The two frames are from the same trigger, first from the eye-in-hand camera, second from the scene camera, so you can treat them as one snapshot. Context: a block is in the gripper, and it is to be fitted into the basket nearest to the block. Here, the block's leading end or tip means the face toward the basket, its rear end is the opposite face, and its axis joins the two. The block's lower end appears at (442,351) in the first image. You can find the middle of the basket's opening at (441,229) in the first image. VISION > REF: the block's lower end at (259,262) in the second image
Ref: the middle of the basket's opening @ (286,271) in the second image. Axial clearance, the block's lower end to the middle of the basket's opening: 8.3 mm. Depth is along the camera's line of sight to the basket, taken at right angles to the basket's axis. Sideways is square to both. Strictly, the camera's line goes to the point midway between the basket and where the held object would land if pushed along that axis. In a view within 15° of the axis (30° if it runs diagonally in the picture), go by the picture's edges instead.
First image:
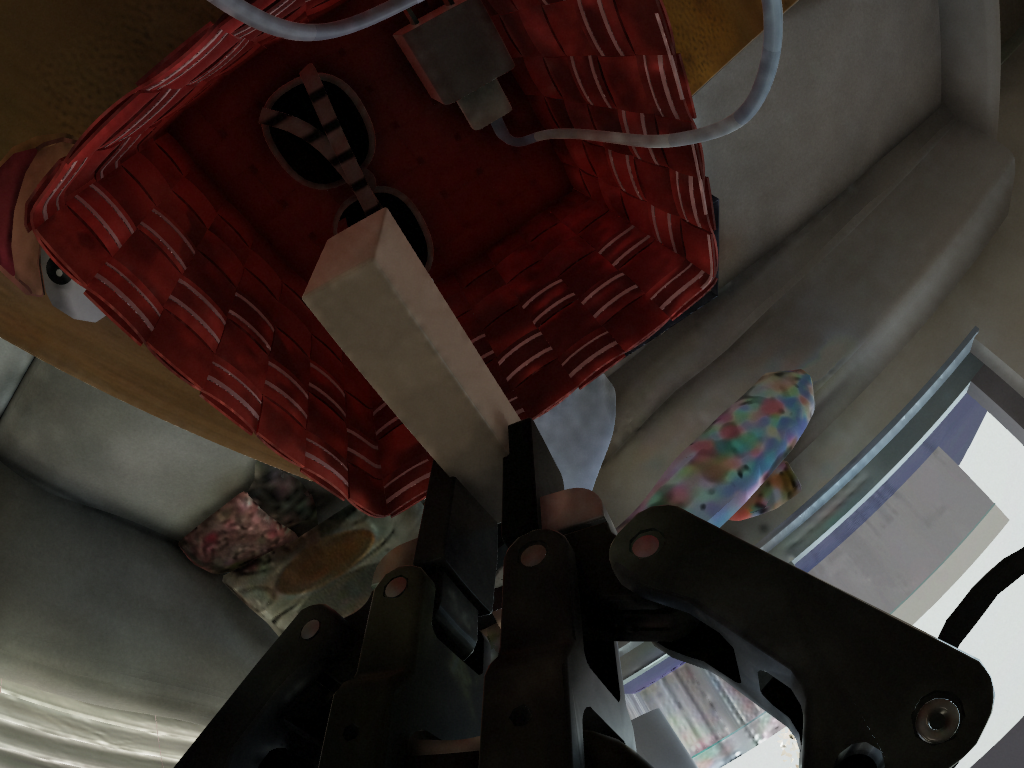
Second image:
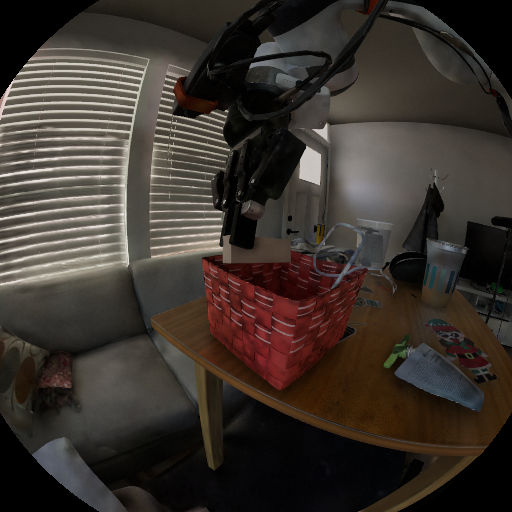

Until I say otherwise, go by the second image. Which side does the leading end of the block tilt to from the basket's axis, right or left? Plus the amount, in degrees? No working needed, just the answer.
5 degrees right

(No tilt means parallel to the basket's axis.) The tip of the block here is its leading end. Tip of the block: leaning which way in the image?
Right

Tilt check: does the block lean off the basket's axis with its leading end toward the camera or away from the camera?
Toward

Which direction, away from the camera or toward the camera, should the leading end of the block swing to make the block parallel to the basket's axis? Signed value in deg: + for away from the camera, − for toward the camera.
14

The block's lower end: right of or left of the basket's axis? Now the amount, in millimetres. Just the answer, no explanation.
27.1 mm left

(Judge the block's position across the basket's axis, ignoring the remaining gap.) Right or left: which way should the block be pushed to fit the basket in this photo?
It should be pushed to the right.

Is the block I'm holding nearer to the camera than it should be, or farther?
It's nearer than it should be.

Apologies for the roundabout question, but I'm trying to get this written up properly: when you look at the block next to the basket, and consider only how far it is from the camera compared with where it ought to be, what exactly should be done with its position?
Move it farther from the camera
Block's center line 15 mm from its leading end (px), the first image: (443,393)
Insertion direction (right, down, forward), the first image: [-0.37, -0.60, 0.71]
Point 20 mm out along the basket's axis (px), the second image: (288,252)
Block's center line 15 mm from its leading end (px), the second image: (259,247)
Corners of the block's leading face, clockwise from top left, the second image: (222,263), (281,262), (291,262), (230,263)
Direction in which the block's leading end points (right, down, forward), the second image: [0.00, 1.00, -0.02]
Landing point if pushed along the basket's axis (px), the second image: (259,270)
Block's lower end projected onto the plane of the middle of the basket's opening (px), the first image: (433,333)

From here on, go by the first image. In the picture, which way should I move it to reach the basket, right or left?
right
